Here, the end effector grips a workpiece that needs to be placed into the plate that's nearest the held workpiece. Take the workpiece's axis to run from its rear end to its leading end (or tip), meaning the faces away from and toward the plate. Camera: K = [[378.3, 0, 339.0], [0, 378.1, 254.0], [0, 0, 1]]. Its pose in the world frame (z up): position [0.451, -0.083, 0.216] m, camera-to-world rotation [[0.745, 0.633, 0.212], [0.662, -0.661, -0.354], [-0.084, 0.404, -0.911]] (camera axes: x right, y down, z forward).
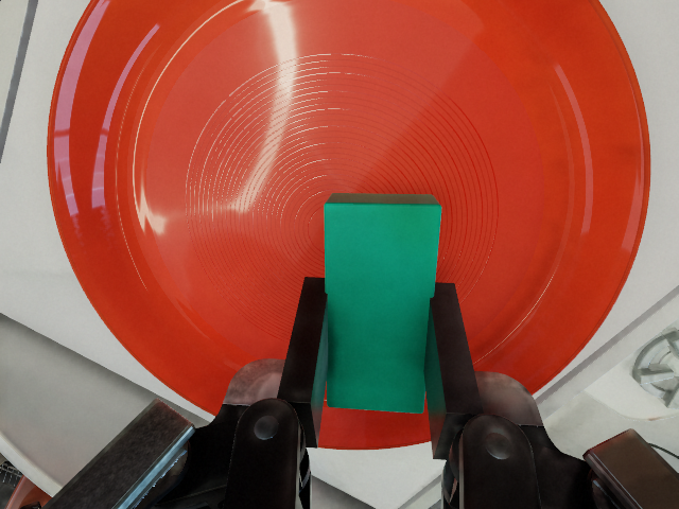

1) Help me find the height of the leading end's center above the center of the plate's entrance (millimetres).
12.7
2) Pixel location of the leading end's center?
[378, 294]
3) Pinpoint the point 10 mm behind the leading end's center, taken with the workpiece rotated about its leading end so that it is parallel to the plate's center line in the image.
[378, 312]
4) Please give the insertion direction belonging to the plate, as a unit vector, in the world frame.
[0.00, 0.00, -1.00]
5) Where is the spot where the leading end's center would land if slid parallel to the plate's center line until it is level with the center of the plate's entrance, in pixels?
[377, 275]
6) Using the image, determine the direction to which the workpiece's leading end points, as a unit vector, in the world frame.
[0.06, -0.05, -1.00]
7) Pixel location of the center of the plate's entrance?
[329, 249]
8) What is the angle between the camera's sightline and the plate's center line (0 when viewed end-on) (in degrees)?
24.0
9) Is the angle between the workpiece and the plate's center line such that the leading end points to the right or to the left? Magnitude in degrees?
1.3° right
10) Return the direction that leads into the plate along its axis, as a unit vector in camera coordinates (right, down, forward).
[0.08, -0.40, 0.91]
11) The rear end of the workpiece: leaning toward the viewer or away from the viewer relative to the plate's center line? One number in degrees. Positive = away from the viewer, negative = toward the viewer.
-4.6
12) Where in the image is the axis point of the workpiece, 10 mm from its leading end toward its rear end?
[378, 310]
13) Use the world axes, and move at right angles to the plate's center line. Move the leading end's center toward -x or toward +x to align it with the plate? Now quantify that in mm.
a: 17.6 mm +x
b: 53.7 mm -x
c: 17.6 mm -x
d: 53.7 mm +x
c
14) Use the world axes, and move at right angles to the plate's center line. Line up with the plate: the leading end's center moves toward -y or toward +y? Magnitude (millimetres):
4.2 mm -y
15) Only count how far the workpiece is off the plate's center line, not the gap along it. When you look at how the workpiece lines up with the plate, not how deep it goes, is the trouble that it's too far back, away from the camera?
Yes
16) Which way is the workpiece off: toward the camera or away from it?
Away from the camera, 7.1 mm.
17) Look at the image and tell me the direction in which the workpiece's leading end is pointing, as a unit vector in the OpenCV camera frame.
[0.10, -0.33, 0.94]
